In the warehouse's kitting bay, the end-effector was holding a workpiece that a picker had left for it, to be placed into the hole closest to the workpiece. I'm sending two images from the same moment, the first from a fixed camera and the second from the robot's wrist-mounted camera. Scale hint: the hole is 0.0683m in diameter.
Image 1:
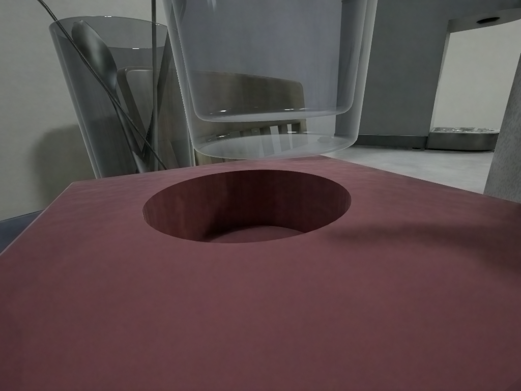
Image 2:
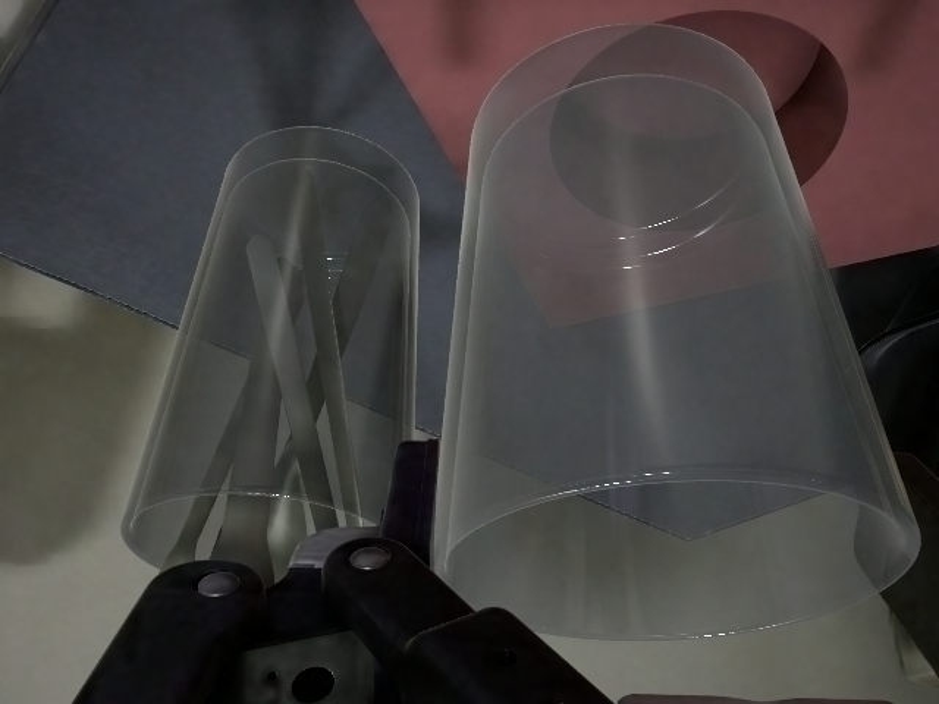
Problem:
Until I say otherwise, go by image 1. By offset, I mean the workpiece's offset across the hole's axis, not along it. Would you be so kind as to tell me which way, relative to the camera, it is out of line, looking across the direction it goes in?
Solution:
Away from the camera

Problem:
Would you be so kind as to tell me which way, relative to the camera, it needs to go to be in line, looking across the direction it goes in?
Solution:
Toward the camera

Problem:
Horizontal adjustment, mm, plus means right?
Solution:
-10.4 mm

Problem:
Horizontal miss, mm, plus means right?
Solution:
10.4 mm
